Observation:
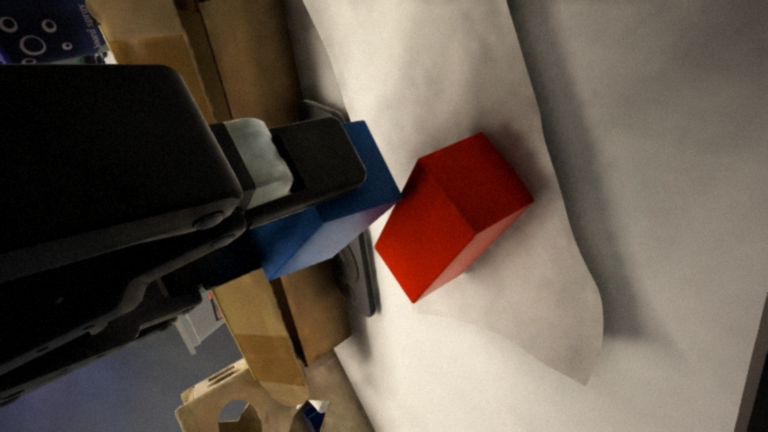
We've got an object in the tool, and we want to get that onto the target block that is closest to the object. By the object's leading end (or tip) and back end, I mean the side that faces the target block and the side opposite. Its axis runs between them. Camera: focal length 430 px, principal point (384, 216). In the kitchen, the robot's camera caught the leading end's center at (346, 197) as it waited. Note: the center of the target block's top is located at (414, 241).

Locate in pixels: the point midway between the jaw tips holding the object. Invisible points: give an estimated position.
(319, 190)
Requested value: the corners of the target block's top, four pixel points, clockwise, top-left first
(416, 156), (477, 234), (412, 305), (372, 246)
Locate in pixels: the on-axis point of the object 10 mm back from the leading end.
(323, 204)
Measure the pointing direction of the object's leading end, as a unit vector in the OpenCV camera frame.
[0.77, -0.26, 0.58]
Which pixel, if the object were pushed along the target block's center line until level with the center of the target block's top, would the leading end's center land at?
(363, 189)
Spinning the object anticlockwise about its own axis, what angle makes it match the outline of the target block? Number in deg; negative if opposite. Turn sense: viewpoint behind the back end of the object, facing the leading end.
11
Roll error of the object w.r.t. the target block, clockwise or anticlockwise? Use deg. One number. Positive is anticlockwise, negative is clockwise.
-11
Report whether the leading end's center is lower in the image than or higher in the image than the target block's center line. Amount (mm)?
Higher, 24.1 mm
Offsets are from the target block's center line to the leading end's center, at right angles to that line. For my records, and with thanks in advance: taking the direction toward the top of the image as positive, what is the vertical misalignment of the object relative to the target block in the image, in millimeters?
+24.1 mm
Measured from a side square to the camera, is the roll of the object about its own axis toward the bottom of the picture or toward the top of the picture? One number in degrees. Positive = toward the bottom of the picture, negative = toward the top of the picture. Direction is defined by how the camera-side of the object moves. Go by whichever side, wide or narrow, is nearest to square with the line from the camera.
-17
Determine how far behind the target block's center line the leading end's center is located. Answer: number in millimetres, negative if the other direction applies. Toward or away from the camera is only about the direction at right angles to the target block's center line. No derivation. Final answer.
17.1
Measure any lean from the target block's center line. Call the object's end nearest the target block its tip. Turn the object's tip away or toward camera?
toward
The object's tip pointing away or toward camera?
away
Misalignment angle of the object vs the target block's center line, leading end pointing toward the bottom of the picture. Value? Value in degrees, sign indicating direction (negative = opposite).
6
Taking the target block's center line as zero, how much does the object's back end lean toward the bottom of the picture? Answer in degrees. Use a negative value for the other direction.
-6
